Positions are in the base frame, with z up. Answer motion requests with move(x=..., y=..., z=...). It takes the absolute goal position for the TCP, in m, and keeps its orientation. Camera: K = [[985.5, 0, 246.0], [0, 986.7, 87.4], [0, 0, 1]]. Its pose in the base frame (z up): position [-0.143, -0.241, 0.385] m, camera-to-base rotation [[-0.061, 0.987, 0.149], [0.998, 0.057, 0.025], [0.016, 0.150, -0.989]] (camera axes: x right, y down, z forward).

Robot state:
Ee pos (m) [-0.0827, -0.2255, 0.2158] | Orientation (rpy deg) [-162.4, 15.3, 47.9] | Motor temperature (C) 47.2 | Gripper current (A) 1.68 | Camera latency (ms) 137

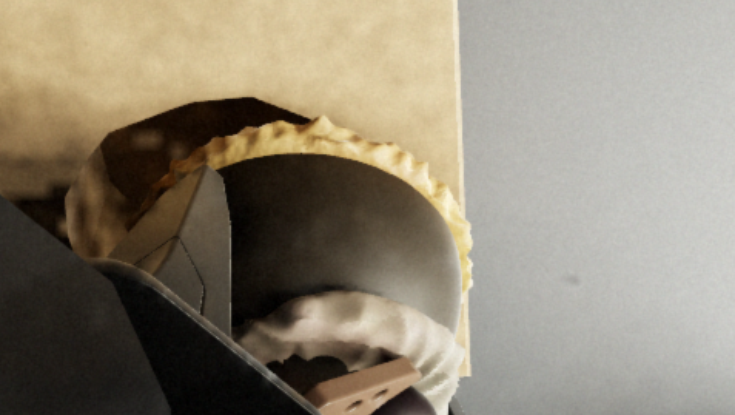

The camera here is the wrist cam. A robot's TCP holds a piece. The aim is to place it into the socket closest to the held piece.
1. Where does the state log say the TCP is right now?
[-0.0827, -0.2255, 0.2158]

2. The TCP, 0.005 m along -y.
move(x=-0.0827, y=-0.2305, z=0.2158)

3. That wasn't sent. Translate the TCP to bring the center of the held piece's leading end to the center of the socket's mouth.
move(x=-0.0830, y=-0.2380, z=0.2088)
